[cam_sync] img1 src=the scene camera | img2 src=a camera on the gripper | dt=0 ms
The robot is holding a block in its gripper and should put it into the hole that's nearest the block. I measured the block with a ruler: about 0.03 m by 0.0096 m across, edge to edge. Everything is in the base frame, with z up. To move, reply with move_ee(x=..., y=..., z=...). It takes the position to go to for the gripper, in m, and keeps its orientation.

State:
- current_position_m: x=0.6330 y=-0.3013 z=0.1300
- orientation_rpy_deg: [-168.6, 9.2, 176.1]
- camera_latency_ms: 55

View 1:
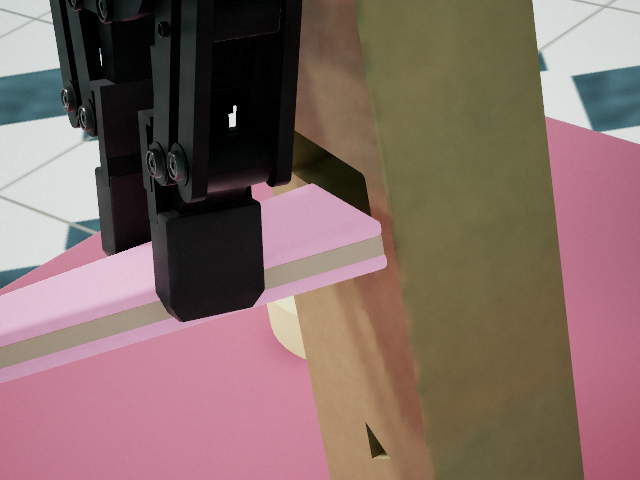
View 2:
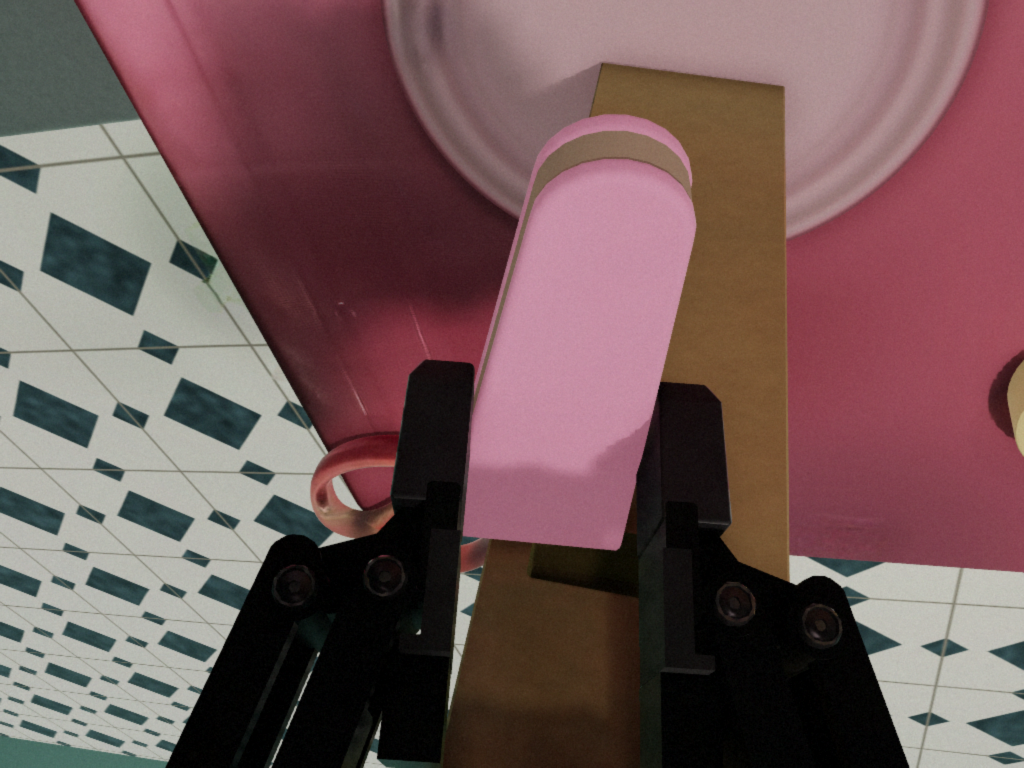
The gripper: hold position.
move_ee(x=0.6330, y=-0.3013, z=0.1300)
